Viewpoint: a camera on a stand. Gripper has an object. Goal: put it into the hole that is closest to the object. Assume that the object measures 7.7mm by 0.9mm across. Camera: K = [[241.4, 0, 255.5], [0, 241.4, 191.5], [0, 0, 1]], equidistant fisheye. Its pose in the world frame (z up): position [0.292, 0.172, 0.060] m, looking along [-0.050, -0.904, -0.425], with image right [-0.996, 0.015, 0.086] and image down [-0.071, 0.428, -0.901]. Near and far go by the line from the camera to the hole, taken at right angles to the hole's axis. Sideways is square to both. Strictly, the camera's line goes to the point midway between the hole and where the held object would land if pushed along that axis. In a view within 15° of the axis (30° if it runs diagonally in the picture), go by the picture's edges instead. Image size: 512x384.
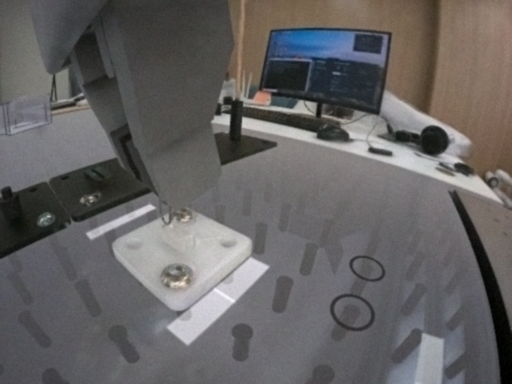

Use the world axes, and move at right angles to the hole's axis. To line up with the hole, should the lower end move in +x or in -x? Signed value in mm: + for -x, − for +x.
3.7
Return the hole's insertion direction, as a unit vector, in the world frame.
[0.00, 0.00, -1.00]
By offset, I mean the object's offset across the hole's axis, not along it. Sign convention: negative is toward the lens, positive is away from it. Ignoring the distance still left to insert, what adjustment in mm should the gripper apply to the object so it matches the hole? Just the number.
1.2
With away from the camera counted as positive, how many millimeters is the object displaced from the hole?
-1.2 mm
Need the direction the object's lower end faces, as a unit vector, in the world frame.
[0.05, 0.06, -1.00]
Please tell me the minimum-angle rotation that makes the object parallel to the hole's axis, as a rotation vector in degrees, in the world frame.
[-4, 3, 0]
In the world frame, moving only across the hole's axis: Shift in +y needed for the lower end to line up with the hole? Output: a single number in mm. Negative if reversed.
-2.5
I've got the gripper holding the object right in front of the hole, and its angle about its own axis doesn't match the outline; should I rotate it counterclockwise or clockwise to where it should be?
Rotate it 9.3° counterclockwise.
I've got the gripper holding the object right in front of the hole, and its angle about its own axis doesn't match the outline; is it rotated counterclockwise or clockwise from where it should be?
It's rotated 9.3° clockwise from where it should be.
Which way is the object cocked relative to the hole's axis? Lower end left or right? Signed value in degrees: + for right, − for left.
-4.0
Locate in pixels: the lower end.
(165, 224)
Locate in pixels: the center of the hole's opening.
(178, 228)
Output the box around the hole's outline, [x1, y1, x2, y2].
[167, 222, 190, 235]
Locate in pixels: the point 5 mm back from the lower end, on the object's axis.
(165, 211)
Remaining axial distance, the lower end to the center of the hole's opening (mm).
3.1 mm
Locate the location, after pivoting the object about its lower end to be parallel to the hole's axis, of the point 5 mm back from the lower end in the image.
(164, 211)
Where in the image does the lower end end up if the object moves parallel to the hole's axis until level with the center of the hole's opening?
(166, 231)
